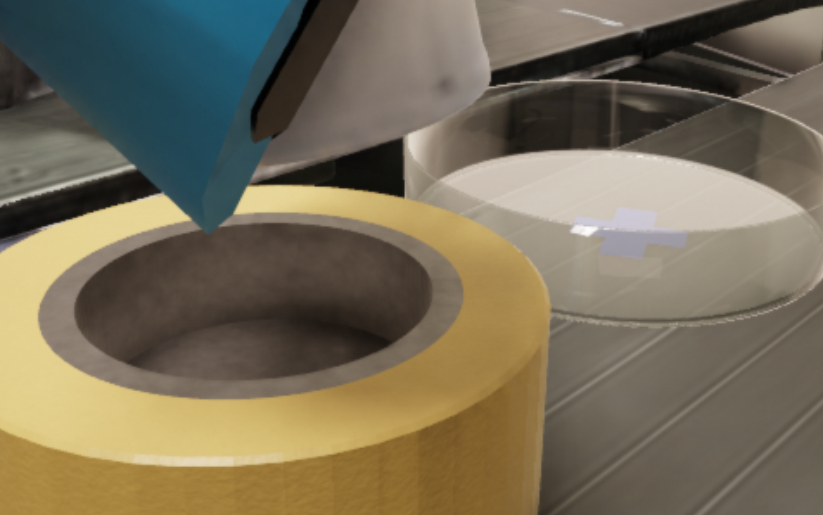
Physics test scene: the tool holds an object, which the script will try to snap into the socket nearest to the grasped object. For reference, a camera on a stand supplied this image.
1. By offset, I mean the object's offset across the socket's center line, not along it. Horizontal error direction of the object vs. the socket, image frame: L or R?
R
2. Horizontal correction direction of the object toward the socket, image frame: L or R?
L
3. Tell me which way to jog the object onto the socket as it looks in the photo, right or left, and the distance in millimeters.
Left, 6.8 millimeters
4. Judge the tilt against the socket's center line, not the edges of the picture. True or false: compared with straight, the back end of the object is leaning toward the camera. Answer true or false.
false
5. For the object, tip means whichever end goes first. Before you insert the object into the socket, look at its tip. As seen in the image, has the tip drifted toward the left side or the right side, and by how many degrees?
The right side, 10.5 degrees
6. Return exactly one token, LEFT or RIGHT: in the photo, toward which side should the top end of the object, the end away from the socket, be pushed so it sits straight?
RIGHT
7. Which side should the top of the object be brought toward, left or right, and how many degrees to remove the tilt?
Right, 10.5°
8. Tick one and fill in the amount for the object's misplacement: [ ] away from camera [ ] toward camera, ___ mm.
Toward camera, 6.6 mm
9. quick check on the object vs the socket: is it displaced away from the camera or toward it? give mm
toward the camera, 6.6 mm
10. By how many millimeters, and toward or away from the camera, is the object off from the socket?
6.6 mm toward the camera.
